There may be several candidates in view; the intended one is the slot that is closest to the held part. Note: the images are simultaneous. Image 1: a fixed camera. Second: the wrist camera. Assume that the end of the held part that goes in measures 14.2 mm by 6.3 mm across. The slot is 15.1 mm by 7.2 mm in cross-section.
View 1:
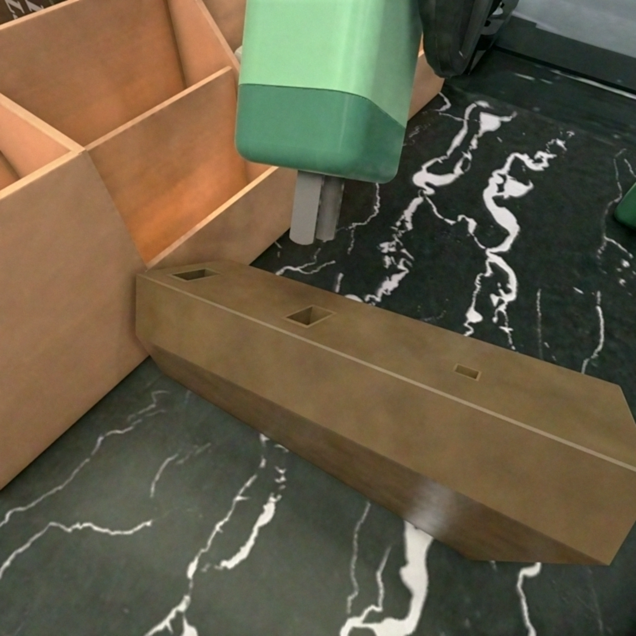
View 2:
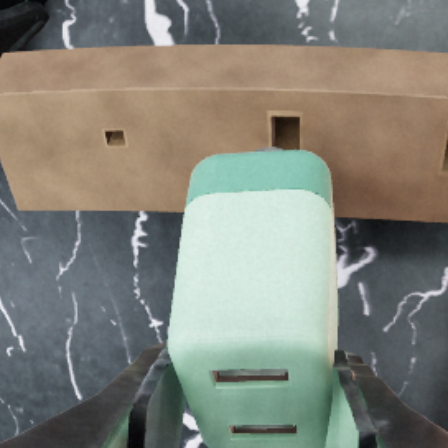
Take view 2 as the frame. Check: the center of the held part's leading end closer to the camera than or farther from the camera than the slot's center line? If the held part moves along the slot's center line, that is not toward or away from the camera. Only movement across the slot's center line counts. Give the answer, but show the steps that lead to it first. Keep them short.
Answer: View 2: leading end at (272, 171), slot at (285, 140)
View 1: leading end at (313, 241), slot at (310, 315)
Let g be the gap along the axis, d the offset away from view 2's camera, and s the offset to the right in view 2
s ≈ -2.4 mm
In view 2 it looks 7.2 mm out along the axis: 0.62 g + 0.78 d + 0.01 s = 7.2
In view 1 it looks 18.0 mm out along the axis: 0.94 g + 0.29 d + 0.18 s = 18.0
Solving: g = 22.2 mm, d = -8.4 mm
Answer: Closer
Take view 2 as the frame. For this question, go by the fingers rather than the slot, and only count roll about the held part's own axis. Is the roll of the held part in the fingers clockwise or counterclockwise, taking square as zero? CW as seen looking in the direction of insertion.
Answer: Counterclockwise
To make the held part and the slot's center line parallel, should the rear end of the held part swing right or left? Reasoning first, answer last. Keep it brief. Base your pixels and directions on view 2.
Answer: Leading end at (272, 171)
50 mm back along its center line: (260, 354)
If it were straight, that would be at (253, 353)
The difference has a component of 7.5 px right
At about 5.56 px/mm, that's 7.5 / 5.56 = 1.3 mm
Its rear end leans asin(1.3 / 50) = 1° that way, so its leading end points left
Answer: Left
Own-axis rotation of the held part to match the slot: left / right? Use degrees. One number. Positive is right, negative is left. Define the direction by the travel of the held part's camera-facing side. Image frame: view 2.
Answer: 5
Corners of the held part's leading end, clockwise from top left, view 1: (288, 241), (313, 237), (335, 242), (312, 247)
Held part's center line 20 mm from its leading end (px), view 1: (325, 155)
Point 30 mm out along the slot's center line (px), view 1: (328, 208)
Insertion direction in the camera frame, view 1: [-0.17, 0.92, 0.35]
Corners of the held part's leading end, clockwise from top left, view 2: (254, 147), (283, 145), (289, 193), (262, 194)
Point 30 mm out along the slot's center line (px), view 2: (278, 222)
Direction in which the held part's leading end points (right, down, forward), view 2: [0.07, -0.80, 0.59]
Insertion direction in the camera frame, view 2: [0.09, -0.80, 0.59]
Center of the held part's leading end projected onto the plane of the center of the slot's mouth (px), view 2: (278, 113)
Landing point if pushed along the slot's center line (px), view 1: (299, 324)
